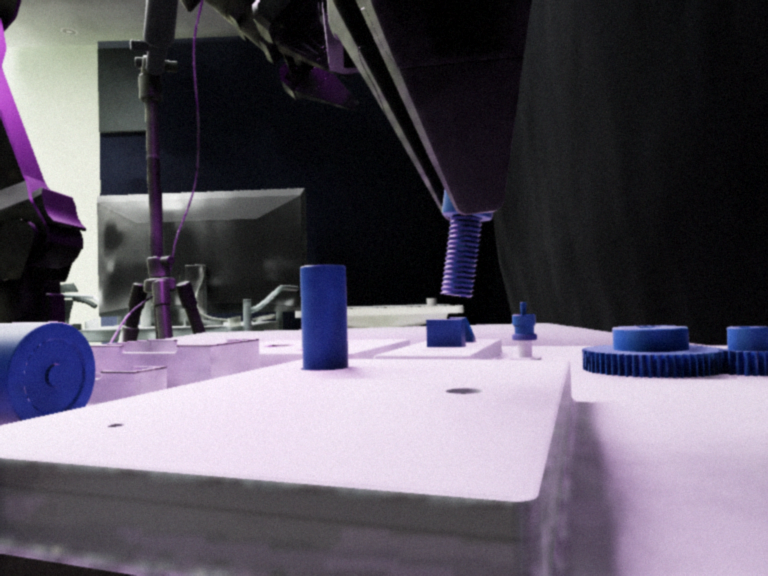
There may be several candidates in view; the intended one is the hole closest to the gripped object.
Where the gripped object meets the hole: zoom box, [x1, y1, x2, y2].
[320, 190, 580, 450]
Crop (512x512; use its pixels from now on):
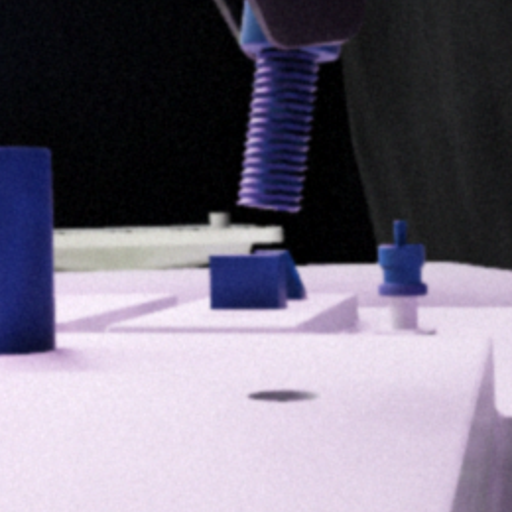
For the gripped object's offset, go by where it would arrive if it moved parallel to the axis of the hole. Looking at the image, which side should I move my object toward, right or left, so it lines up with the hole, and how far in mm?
Right, 1 mm
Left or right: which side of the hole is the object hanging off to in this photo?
left
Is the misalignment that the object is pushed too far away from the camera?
Yes
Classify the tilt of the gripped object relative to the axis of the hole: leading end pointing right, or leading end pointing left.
Left
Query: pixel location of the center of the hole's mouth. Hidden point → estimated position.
(284, 395)
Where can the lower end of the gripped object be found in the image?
(268, 208)
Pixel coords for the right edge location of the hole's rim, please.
(321, 394)
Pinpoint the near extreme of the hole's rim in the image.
(284, 401)
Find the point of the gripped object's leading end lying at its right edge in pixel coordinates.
(300, 212)
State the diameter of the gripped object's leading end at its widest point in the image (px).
64 px
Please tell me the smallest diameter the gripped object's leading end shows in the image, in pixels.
2 px
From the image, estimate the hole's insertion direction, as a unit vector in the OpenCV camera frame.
[0.03, 1.00, -0.03]
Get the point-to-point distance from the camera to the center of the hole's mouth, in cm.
14.5 cm
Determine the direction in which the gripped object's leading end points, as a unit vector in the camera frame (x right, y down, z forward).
[-0.14, 0.99, -0.02]
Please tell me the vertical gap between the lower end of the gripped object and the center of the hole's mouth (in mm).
23 mm
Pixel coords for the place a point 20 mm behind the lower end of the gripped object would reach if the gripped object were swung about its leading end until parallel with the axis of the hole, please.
(263, 54)
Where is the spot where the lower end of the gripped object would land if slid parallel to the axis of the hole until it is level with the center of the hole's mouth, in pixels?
(274, 389)
